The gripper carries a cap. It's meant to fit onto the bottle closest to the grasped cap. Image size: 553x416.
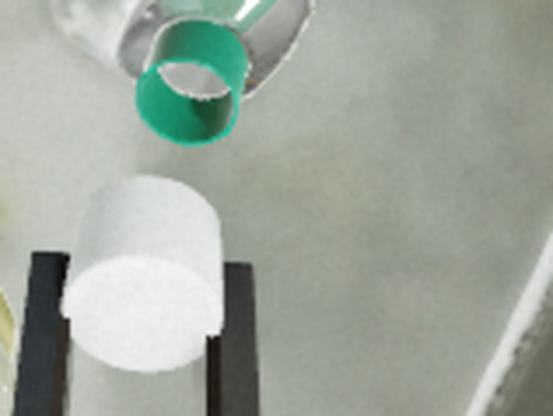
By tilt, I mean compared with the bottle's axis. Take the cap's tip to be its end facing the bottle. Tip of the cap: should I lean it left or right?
Right.
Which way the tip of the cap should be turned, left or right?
It should be turned to the right.
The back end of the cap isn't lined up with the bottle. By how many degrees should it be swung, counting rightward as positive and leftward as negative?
-9°
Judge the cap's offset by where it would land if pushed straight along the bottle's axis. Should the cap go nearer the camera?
Yes
